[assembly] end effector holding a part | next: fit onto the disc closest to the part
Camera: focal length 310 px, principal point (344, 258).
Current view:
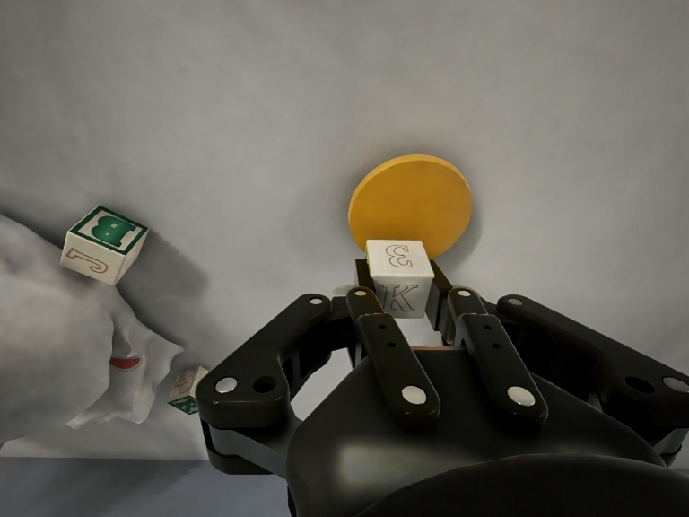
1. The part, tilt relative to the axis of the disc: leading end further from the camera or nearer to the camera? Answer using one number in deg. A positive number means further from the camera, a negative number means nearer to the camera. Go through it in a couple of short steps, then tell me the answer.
If it were straight, the part would be seen about 41° from end-on
It's seen about 39° from end-on
Its rear end leans 41 - 39 = 2° nearer to the camera, so its leading end points further from the camera
So: 2
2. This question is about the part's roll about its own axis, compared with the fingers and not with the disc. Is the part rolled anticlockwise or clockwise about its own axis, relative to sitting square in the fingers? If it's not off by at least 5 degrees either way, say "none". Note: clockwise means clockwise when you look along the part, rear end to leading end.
none
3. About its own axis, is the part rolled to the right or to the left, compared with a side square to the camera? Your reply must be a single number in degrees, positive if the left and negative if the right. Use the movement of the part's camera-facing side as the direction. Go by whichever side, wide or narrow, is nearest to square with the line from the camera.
-17
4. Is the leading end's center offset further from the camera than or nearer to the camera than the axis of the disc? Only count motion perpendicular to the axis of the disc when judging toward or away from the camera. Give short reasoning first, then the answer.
Leading end at (390, 261), disc at (410, 219)
Gap along the axis ≈ 18.2 mm
Pushed straight on, it lands at (386, 242)
Its miss has a component of 15.6 px further from the camera
Scale that way ≈ 1.35 px/mm
Offset = 15.6 / 1.35 = 11.6 mm
So: further
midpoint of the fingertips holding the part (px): (392, 276)
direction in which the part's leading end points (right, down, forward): [-0.02, -0.60, 0.80]
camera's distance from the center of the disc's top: 18.7 cm
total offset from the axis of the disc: 20.4 mm
